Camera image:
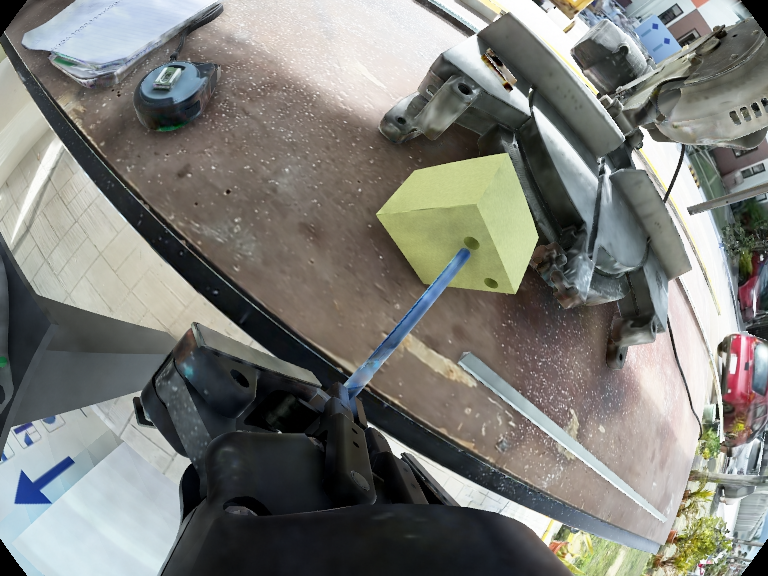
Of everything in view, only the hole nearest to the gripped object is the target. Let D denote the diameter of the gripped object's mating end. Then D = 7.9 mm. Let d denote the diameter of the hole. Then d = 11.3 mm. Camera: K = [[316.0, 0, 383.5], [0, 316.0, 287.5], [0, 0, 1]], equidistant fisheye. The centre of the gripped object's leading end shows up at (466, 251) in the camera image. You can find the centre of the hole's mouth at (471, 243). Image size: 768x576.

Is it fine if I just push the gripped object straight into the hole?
No. Swing the gripped object's tail end 7 degrees right and 2 degrees closer to the camera, pivoting on its leading end. Shift the gripped object 6.2 mm closer to the camera. Then slide it straight in.
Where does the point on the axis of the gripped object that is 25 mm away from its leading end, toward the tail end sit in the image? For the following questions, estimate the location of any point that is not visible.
(445, 278)
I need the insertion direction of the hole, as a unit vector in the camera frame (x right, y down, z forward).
[0.54, -0.75, 0.38]
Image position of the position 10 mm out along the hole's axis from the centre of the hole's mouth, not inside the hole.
(465, 254)
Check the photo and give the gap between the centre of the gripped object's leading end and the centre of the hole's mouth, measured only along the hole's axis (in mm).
3.2
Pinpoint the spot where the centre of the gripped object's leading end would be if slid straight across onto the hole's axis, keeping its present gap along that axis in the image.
(469, 246)
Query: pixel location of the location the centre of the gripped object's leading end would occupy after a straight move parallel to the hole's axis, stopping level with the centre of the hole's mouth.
(468, 248)
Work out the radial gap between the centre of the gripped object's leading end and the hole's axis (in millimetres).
6.2
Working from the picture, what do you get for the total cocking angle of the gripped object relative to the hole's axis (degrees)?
7
